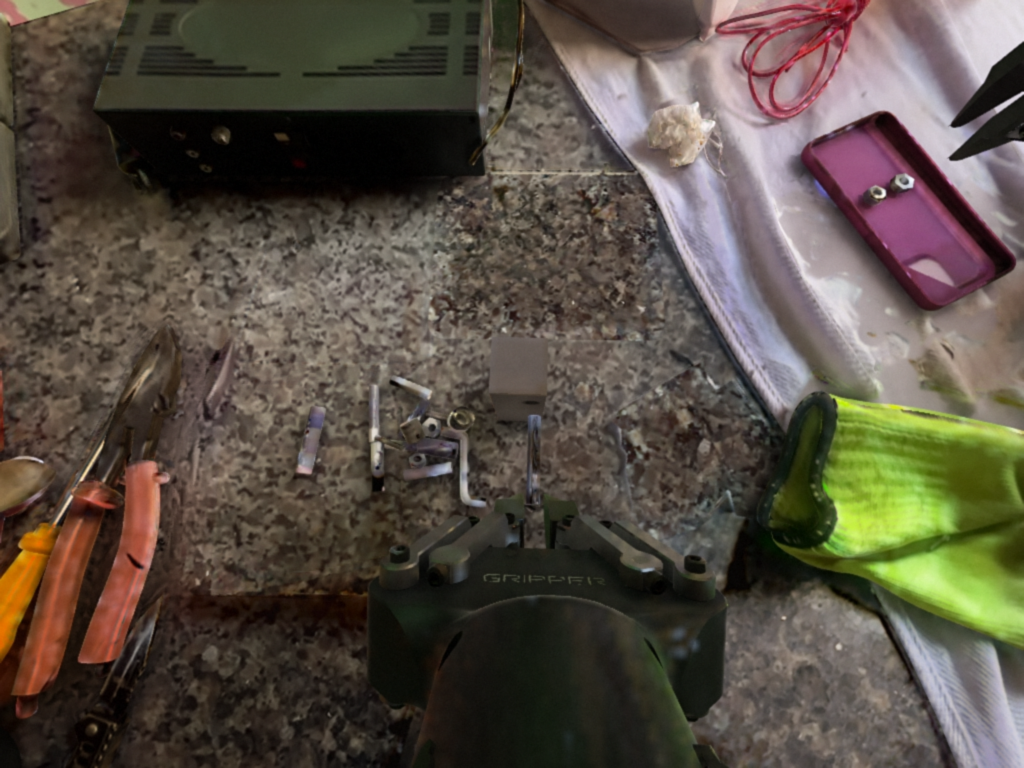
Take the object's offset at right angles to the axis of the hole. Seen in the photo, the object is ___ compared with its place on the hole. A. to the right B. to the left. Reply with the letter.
A

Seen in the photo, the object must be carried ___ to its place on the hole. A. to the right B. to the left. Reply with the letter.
B

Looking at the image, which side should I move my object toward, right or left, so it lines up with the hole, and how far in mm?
Left, 2.2 mm
